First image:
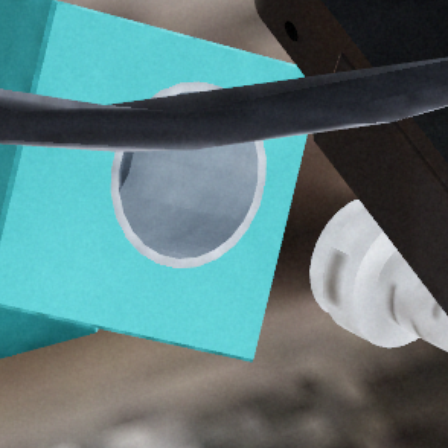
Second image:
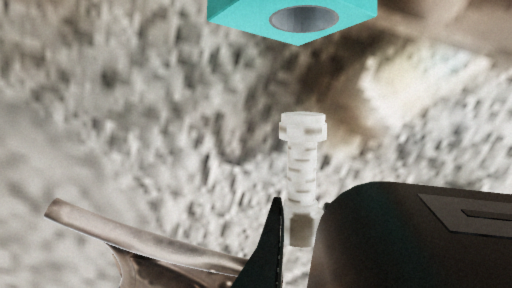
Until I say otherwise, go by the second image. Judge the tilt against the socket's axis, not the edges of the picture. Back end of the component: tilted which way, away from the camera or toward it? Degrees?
Away from the camera, 13°
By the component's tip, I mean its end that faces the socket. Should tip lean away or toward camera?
away
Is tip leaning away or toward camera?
toward
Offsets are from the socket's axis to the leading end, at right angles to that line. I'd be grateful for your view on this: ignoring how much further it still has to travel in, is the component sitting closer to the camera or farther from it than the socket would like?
farther
